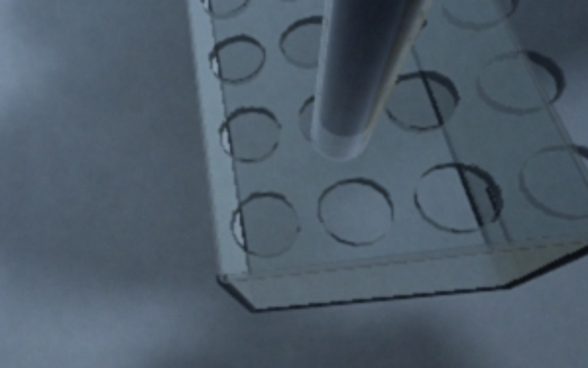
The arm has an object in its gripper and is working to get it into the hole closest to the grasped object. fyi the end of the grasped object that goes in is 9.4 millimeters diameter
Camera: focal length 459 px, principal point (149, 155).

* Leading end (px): (338, 136)
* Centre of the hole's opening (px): (331, 117)
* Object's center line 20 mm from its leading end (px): (351, 90)
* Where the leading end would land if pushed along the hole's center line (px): (338, 140)
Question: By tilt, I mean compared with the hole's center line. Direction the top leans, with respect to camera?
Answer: Toward the camera.
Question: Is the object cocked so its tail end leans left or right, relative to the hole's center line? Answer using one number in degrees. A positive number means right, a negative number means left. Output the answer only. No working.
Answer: 3
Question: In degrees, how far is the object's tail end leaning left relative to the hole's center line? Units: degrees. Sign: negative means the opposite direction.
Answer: -3
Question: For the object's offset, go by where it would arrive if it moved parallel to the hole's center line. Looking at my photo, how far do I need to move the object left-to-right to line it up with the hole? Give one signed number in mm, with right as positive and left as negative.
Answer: -1.6 mm
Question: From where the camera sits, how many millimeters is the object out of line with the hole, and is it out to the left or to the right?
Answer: 1.6 mm, to the right
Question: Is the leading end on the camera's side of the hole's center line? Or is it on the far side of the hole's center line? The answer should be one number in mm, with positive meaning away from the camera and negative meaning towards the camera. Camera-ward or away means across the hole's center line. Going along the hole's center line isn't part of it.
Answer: -4.9
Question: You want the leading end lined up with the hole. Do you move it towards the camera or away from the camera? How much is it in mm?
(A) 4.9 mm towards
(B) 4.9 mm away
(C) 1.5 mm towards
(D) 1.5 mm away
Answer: B
